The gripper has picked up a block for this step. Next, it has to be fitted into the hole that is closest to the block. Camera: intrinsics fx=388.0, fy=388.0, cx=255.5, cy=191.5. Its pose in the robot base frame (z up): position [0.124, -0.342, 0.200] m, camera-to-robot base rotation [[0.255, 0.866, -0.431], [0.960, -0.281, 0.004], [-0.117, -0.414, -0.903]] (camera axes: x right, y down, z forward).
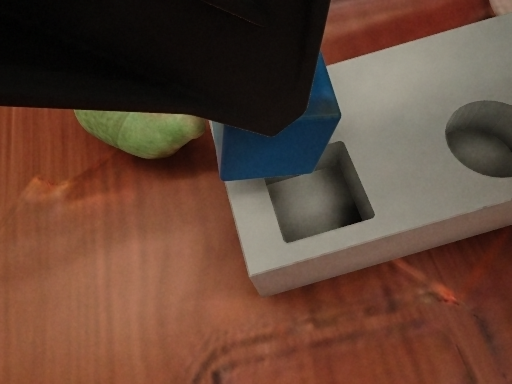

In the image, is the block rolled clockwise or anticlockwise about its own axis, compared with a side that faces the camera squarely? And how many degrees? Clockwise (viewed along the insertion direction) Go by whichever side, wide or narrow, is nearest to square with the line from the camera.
Anticlockwise, 20°
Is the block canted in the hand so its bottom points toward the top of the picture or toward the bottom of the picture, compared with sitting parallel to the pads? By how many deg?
Hard to tell from this view: probably between 65° up and 9° down. I'd look again from closer, or from another side.
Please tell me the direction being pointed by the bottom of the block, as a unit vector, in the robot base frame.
[-0.02, -0.24, -0.97]
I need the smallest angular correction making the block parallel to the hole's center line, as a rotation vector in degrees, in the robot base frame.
[14, -1, 0]
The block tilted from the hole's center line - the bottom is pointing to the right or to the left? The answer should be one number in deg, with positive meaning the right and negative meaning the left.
-14
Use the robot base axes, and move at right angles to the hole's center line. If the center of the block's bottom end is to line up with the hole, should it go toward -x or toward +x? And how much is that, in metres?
+x, 0.018 m
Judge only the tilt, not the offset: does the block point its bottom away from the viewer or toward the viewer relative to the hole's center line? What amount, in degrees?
Toward, 2°
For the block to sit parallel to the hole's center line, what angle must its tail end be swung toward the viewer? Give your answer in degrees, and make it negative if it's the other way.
2
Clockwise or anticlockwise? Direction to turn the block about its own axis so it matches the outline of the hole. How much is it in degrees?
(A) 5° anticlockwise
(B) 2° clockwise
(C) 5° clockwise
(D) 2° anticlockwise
A
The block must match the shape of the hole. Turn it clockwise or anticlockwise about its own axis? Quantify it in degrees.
Anticlockwise, 5°
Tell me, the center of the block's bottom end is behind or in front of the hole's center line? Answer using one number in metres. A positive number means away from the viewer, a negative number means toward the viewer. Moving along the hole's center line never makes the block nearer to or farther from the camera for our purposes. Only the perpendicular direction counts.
0.014
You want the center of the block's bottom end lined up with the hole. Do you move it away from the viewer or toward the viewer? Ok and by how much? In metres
Toward, 0.014 m
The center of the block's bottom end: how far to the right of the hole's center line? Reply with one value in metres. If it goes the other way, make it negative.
-0.017
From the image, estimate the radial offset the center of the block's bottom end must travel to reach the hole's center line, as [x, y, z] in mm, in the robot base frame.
[17.8, 13.7, 0.0]
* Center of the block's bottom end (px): [260, 139]
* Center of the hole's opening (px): [315, 189]
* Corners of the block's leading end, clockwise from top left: [208, 105], [294, 100], [314, 175], [220, 183]
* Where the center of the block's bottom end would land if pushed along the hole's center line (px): [263, 158]
